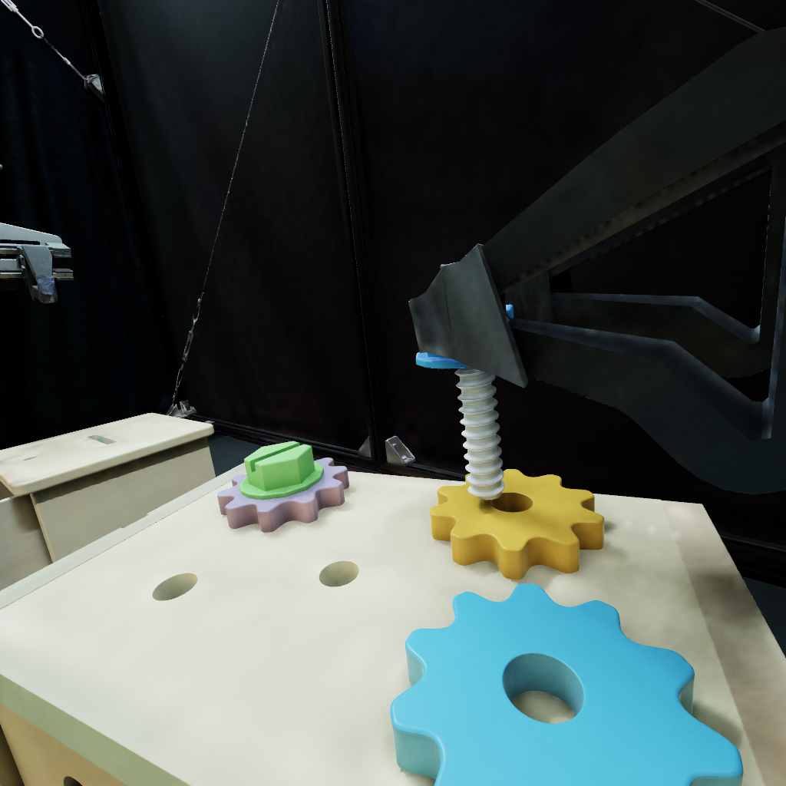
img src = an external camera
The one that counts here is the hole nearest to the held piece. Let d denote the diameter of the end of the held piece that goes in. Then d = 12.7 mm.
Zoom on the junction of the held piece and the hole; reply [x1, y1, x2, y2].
[350, 320, 590, 560]
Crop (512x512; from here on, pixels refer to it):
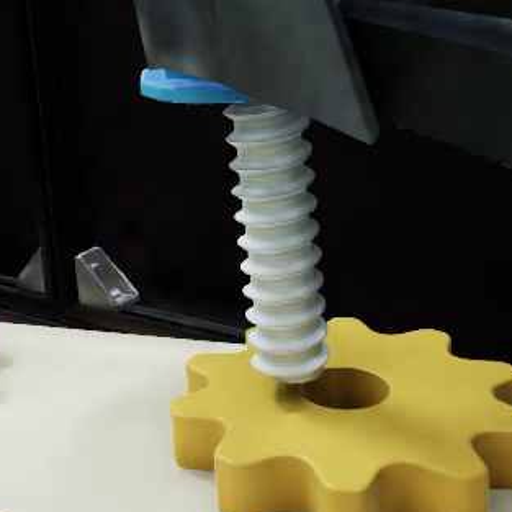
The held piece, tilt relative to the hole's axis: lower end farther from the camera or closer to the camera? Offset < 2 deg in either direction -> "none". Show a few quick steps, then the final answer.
If it were straight, the held piece would be seen about 63° from end-on
It's seen about 60° from end-on
Its top leans 63 - 60 = 3° closer to the camera, so its lower end points farther from the camera
So: farther
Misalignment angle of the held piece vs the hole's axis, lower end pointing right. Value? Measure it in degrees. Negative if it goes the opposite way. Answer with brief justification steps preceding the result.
Lower end at (286, 368)
30 mm back along its center line: (268, 184)
If it were straight, that would be at (275, 181)
The difference has a component of 6.8 px left
At about 6.96 px/mm, that's 6.8 / 6.96 = 1.0 mm
Its top leans asin(1.0 / 30) = 2° that way, so its lower end points right
So: 2
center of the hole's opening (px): (343, 387)
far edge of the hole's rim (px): (341, 366)
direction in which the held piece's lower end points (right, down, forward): [0.15, 0.96, 0.25]
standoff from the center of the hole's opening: 3.7 mm
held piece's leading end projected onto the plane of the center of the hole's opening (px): (288, 390)
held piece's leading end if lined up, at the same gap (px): (342, 364)
